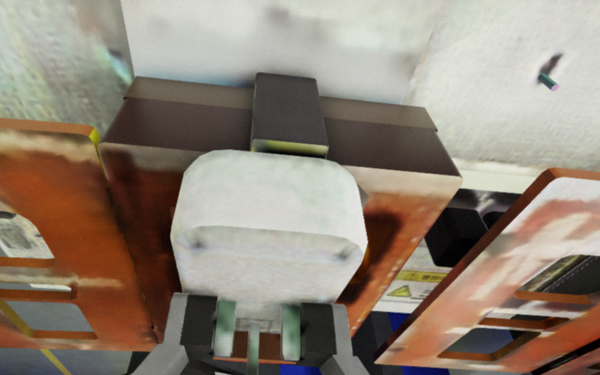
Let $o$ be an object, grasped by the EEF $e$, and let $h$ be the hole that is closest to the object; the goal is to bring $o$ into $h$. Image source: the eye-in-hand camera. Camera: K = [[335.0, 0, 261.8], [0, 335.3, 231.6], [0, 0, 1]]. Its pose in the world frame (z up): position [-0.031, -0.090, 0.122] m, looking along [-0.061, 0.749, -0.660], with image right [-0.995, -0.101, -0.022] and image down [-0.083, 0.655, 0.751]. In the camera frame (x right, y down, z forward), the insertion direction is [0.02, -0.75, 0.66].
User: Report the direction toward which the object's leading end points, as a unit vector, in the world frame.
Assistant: [0.00, -0.11, -0.99]
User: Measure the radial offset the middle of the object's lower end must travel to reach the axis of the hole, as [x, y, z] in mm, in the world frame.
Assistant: [-8.5, 23.0, 0.0]
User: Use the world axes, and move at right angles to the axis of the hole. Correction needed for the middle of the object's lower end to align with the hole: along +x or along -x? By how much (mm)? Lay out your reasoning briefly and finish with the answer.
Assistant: Move right ≈ 5.8 mm, along [-0.99, -0.11, 0.00]
Move farther from the camera ≈ 23.8 mm, along [-0.11, 0.99, 0.00]
x: 5.8 × -0.99 + 23.8 × -0.11 = -8.4 mm
So: 8.4 mm -x
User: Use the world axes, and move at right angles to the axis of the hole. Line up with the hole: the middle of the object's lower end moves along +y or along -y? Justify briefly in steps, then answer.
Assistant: Move right ≈ 5.8 mm, along [-0.99, -0.11, 0.00]
Move farther from the camera ≈ 23.8 mm, along [-0.11, 0.99, 0.00]
y: 5.8 × -0.11 + 23.8 × 0.99 = 22.9 mm
So: +y
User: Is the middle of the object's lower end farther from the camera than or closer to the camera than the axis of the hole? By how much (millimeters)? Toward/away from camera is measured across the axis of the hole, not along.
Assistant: 23.8 mm closer
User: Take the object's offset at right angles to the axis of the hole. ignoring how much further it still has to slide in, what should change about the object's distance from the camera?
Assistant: make it farther
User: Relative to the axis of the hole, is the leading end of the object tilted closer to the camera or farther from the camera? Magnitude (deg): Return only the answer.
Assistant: 6 deg closer
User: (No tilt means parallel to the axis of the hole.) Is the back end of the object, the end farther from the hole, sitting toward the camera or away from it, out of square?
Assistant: Away from it
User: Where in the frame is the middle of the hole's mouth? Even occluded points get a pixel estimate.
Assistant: (276, 250)
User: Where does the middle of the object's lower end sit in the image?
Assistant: (263, 225)
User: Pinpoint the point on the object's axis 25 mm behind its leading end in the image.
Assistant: (261, 283)
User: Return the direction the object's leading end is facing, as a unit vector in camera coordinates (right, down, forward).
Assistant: [0.03, -0.82, 0.57]
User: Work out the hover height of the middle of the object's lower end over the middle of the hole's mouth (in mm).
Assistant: 6.2
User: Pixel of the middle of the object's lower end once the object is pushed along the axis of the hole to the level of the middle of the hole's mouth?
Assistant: (263, 214)
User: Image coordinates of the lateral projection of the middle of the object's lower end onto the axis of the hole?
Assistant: (277, 261)
